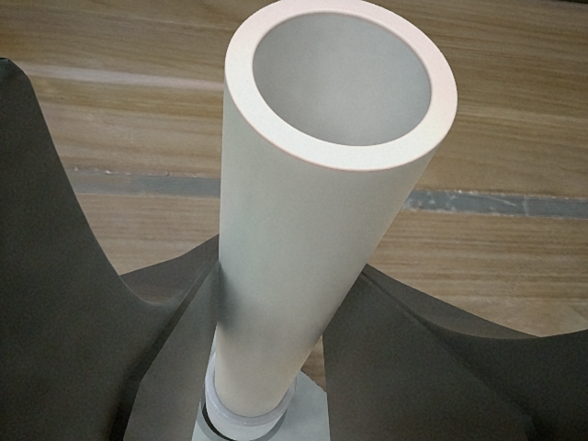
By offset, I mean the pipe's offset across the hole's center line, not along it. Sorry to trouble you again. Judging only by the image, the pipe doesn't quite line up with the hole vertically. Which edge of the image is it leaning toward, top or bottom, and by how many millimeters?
Bottom, 1 mm

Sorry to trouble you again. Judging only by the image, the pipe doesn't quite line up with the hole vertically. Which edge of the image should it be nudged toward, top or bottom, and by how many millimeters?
Top, 1 mm

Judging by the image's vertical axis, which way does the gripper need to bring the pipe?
Up

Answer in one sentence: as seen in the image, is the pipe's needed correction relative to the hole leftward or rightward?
Its needed correction is leftward.

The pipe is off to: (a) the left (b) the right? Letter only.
b

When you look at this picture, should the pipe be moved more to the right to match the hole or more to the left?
left

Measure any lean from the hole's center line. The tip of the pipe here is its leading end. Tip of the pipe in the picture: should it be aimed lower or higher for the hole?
lower

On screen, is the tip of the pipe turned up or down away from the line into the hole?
up
